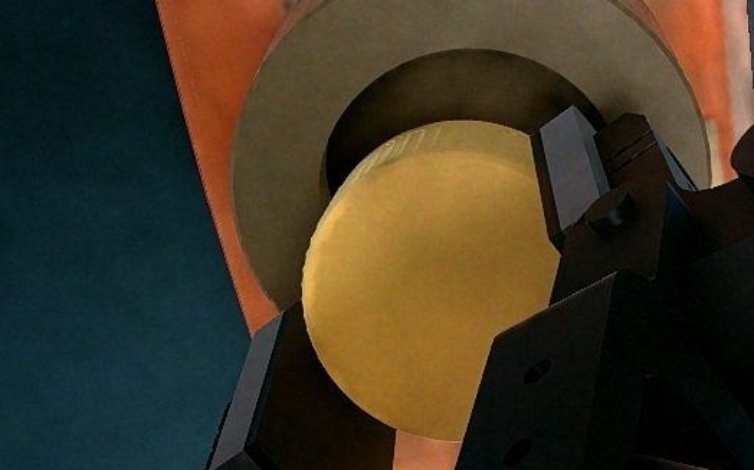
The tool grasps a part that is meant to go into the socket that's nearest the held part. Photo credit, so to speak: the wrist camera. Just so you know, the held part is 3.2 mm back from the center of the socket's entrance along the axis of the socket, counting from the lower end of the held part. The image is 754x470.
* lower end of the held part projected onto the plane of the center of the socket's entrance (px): (465, 251)

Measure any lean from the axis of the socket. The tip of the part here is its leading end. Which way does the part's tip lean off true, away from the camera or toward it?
Away

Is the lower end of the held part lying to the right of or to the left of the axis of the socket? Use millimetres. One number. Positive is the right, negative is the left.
-1

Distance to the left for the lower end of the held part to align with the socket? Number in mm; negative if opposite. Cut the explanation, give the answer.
-1
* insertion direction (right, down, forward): [-0.02, -0.39, 0.92]

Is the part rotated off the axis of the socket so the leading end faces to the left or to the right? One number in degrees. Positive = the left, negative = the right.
-4

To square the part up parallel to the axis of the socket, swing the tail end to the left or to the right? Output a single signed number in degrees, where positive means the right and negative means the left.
4
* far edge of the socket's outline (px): (472, 329)
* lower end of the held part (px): (465, 261)
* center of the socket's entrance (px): (471, 195)

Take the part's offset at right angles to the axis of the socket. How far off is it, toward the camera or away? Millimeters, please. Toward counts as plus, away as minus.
-9 mm
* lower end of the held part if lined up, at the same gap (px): (471, 204)
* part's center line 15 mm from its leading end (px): (457, 296)
